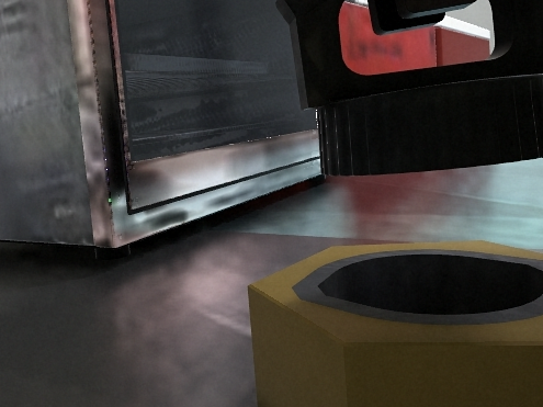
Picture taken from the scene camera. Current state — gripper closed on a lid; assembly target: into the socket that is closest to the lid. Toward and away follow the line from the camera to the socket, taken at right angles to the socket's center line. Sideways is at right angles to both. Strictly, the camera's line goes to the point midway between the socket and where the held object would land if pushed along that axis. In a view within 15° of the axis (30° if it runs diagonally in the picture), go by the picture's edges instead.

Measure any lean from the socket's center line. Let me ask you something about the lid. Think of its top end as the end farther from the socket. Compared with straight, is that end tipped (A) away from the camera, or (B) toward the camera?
A
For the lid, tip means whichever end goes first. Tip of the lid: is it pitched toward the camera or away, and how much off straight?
Toward, 2°
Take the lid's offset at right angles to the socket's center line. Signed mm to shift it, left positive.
3 mm
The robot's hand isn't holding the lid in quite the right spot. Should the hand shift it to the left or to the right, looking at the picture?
It should shift it to the left.
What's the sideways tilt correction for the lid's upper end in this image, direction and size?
Right, 3°
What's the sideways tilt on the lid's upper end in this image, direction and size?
Left, 3°
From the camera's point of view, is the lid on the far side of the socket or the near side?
The near side
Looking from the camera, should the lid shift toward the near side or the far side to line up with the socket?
Far side
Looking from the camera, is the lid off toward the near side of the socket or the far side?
Near side
